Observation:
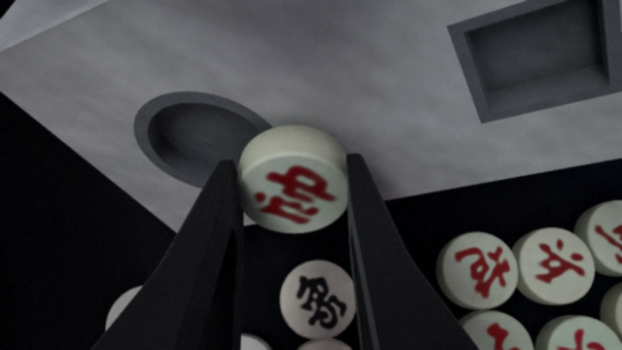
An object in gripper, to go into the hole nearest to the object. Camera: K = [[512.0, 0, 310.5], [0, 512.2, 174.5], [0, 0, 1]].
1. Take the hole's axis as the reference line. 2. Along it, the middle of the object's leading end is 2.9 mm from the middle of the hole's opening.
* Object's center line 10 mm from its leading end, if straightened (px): (288, 200)
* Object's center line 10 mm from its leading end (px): (293, 195)
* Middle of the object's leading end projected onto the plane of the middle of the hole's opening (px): (295, 157)
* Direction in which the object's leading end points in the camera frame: [-0.01, -0.68, 0.73]
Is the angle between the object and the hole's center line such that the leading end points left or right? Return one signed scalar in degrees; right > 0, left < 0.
-5
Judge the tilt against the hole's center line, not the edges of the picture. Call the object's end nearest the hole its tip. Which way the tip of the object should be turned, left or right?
It should be turned to the right.
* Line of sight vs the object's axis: 42 deg
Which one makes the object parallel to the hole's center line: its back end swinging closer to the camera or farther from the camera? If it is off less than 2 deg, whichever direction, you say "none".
Farther
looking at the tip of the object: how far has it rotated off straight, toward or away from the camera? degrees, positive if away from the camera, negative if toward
+11°
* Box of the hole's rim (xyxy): [147, 102, 271, 185]
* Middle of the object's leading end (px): (294, 166)
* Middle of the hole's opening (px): (210, 147)
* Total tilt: 12 deg
